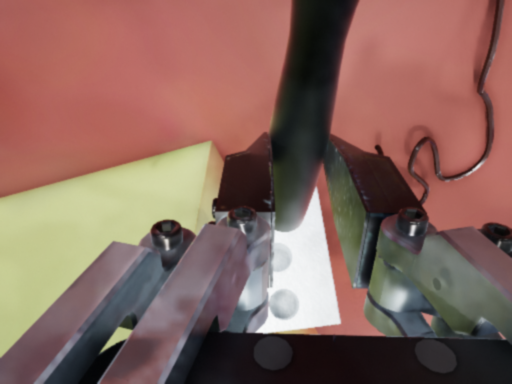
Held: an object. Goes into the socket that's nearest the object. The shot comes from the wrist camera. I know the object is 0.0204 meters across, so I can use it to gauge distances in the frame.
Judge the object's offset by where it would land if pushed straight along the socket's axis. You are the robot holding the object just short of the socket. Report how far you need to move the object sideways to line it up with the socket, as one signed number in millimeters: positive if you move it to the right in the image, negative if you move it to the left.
-2.0 mm

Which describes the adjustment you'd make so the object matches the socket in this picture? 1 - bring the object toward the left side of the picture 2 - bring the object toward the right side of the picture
1

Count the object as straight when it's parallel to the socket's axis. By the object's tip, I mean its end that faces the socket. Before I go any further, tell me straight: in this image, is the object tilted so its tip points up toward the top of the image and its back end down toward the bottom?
No

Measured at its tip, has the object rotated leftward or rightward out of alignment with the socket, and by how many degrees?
Leftward, 2°

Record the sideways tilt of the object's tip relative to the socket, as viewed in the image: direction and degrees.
Left, 2°

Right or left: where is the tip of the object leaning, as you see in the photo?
left

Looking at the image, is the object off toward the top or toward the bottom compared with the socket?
It's off toward the top of the image.

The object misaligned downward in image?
No

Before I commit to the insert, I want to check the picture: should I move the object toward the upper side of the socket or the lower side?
Move it toward the lower side in the picture.
